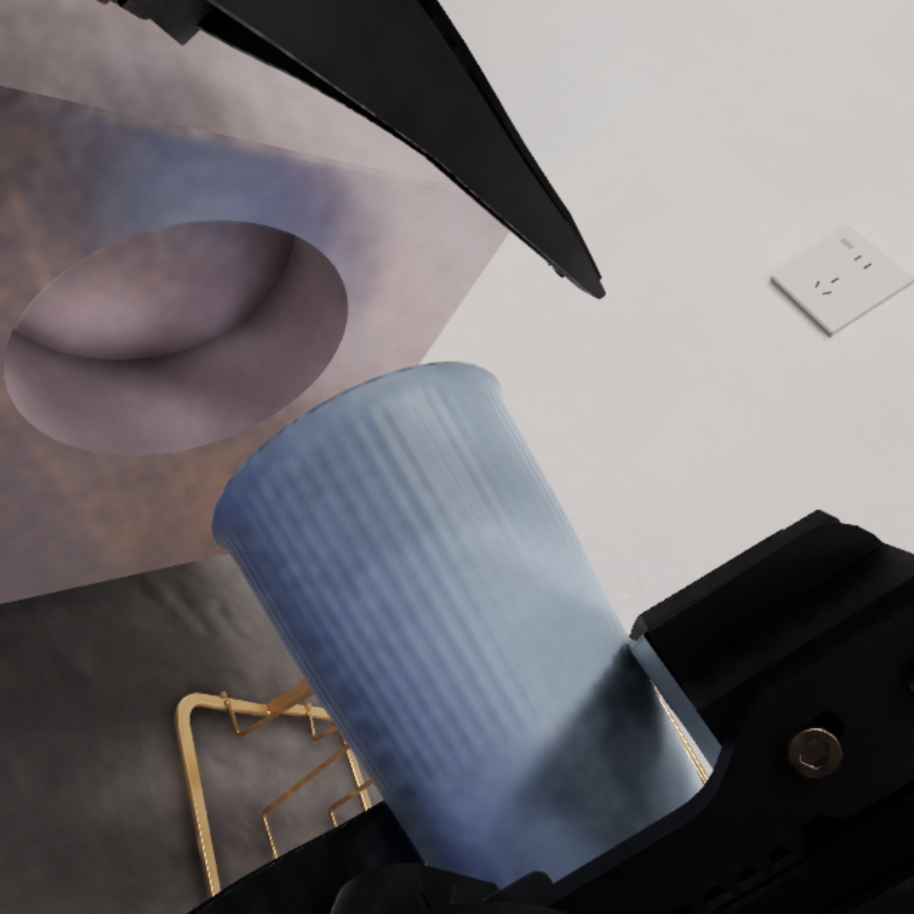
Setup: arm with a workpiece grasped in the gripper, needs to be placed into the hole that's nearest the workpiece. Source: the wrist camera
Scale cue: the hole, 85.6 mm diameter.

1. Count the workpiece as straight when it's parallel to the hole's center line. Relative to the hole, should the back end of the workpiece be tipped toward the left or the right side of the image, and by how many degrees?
Toward the left side, 1.7 degrees
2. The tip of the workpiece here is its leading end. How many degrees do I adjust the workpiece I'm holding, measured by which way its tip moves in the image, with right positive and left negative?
1.7°
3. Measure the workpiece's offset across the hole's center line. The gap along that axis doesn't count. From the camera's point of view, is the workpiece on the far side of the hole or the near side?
The far side
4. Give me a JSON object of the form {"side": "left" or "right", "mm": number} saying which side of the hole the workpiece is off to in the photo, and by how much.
{"side": "right", "mm": 26.3}
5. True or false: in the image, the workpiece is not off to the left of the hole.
True
